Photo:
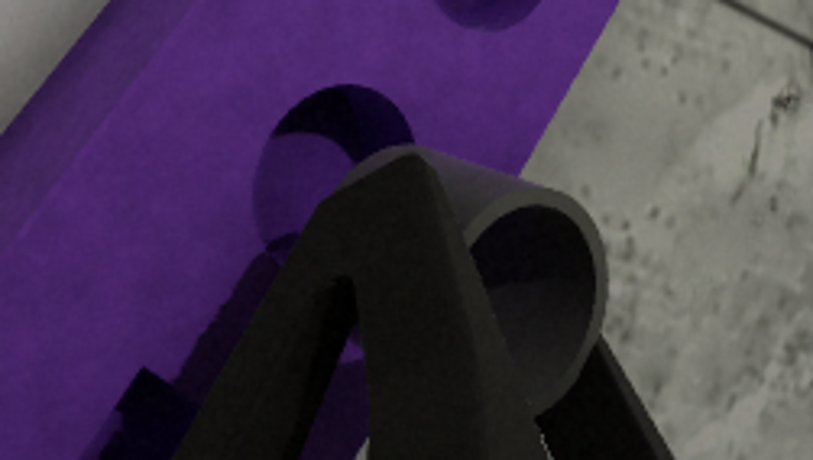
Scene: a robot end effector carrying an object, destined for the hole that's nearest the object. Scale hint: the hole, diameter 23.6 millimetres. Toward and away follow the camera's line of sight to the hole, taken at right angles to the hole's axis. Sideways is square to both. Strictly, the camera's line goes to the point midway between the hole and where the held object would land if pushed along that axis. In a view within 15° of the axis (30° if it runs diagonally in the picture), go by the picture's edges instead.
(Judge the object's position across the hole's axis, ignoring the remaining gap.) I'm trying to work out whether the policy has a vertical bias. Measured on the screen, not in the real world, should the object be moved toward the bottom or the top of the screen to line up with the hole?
Top
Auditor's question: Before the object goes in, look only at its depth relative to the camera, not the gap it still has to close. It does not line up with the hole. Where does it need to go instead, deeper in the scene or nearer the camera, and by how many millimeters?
Nearer the camera, 3 mm
